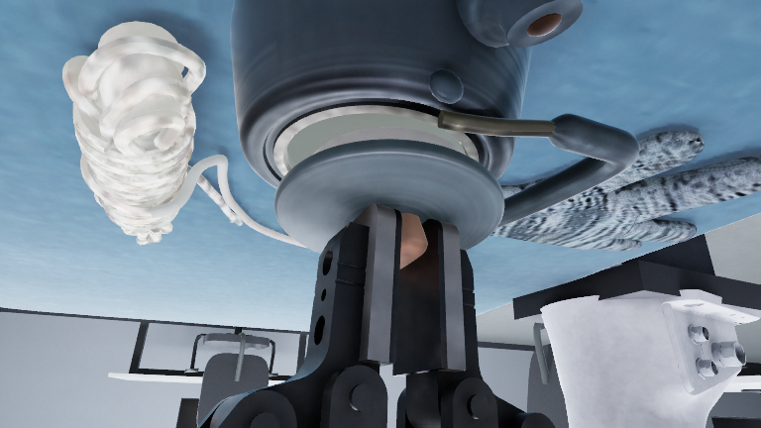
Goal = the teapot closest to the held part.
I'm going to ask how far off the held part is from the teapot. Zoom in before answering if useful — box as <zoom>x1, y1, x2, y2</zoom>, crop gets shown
<zoom>110, 0, 520, 410</zoom>
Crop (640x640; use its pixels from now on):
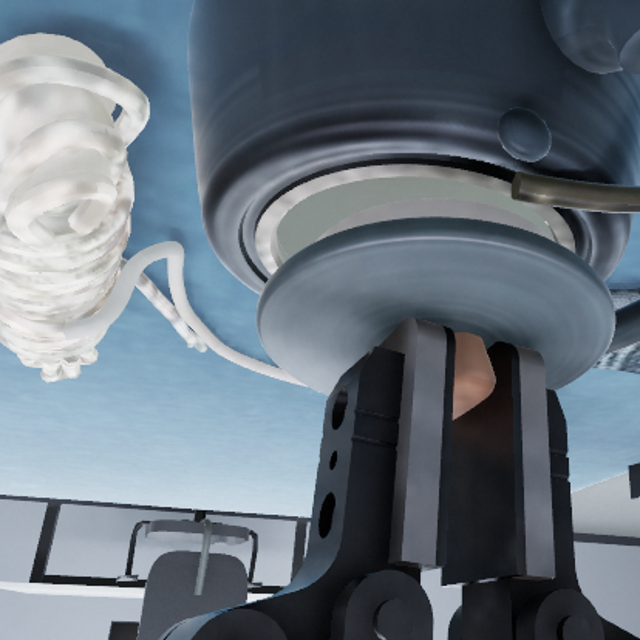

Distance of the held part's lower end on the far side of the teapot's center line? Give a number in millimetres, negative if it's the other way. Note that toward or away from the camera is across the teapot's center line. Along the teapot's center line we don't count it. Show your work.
Leading end at [435, 284], teapot at [415, 262]
Gap along the axis ≈ 5.7 mm
Pushed straight in, it lands at [435, 257]
Its miss has a component of 5.7 px nearer to the camera
Scale that way ≈ 2.6 px/mm
Offset = 5.7 / 2.6 = 2.2 mm
=> -2.2

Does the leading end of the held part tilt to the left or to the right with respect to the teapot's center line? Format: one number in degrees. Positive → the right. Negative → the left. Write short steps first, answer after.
Leading end at [435, 284]
10 mm back along its center line: [434, 331]
If it were straight, that would be at [433, 334]
The difference has a component of 1.1 px to the right
At about 5.65 px/mm, that's 1.1 / 5.65 = 0.2 mm
Its tail end leans asin(0.2 / 10) = 1° that way, so its leading end points to the left
=> -1

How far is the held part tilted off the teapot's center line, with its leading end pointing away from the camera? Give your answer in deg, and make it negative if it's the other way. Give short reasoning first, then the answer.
If it were straight, the held part would be seen about 63° from end-on
It's seen about 56° from end-on
Its tail end leans 63 - 56 = 7° nearer to the camera, so its leading end points further from the camera
=> 7
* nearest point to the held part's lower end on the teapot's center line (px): [414, 289]
